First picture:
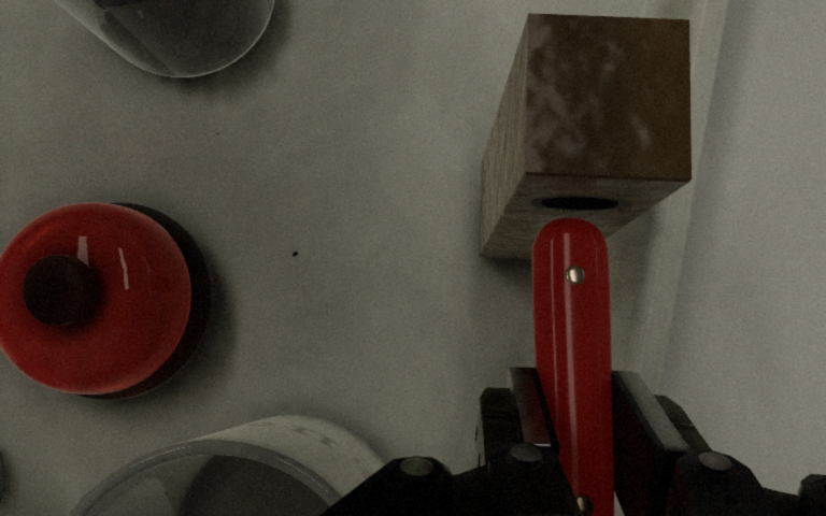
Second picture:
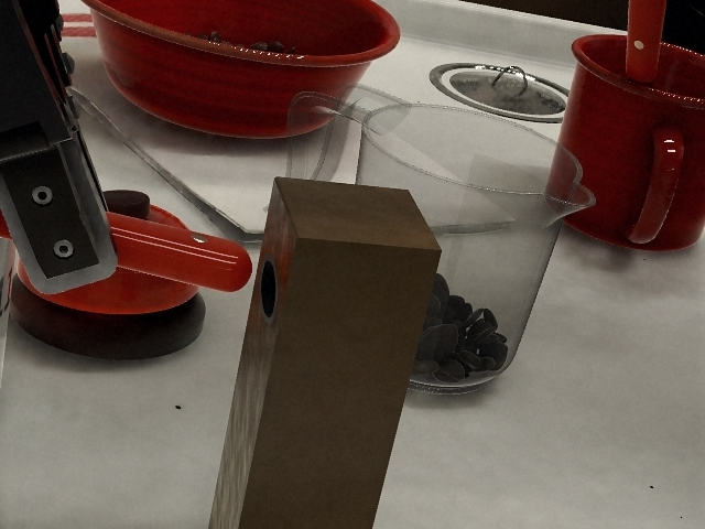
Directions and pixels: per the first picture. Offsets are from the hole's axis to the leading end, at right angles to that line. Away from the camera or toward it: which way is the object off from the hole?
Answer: toward
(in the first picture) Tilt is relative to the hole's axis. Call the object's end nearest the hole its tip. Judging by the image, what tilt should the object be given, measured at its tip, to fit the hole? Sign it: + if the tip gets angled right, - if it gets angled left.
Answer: 2°
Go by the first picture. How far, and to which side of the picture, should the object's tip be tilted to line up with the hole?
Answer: 2° to the right
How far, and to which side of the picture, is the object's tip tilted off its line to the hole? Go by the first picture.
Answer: 2° to the left
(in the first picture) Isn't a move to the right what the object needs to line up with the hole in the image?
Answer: Yes
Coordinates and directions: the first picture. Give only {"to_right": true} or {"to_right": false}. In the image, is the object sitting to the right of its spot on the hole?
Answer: {"to_right": false}
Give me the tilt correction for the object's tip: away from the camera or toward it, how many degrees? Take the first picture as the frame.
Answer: Toward the camera, 9°
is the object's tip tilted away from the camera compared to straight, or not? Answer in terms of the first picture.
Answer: yes
